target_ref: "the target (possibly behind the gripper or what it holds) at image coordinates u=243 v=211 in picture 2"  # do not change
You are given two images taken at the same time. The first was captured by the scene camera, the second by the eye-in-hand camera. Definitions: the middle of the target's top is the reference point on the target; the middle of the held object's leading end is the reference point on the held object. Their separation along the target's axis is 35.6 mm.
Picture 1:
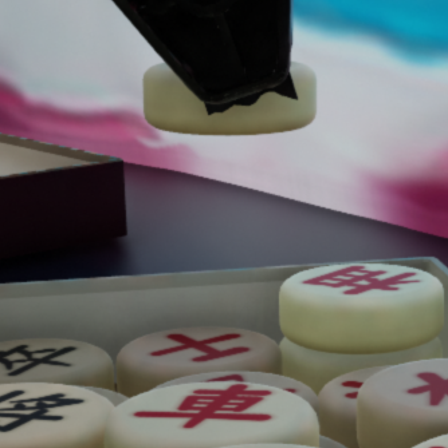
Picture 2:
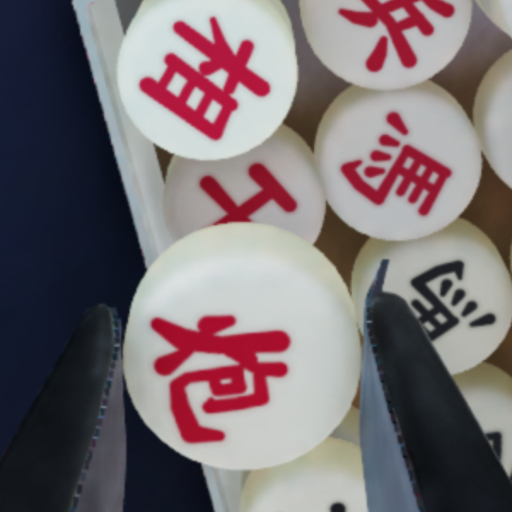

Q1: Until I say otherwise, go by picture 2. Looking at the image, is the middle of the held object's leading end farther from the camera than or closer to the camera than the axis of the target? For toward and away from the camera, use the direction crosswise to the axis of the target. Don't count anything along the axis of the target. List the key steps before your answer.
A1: Picture 2: leading end at (242, 318), target at (243, 211)
Picture 1: leading end at (230, 124), target at (199, 346)
Let g be the gap along the axis, d the offset away from picture 2's camera, and s the offset to the right in picture 2
s ≈ -0.1 mm
In picture 2 it looks 12.1 mm out along the axis: 0.49 g + 0.87 d = 12.1
In picture 1 it looks 34.0 mm out along the axis: 0.96 g + 0.04 d - 0.28 s = 34.0
Solving: g = 35.6 mm, d = -6.2 mm
So: Closer

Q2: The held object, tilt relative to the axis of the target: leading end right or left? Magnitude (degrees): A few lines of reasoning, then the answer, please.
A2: Leading end at (242, 318)
10 mm back along its center line: (241, 377)
If it were straight, that would be at (242, 378)
The difference has a component of 0.5 px left
At about 9.26 px/mm, that's 0.5 / 9.26 = 0.1 mm
Its tail end leans asin(0.1 / 10) = 1° that way, so its leading end points right
So: Right, 1°

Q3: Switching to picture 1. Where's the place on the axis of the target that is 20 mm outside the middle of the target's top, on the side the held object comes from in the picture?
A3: (194, 223)

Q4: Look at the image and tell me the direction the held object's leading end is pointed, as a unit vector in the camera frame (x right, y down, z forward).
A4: [0.00, 0.97, 0.25]

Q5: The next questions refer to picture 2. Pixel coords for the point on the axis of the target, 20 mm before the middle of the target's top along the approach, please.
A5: (243, 287)

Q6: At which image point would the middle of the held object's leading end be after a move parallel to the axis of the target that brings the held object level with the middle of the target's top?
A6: (243, 175)

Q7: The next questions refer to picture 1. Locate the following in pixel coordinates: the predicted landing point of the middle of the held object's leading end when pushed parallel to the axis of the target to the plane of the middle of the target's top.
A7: (237, 345)
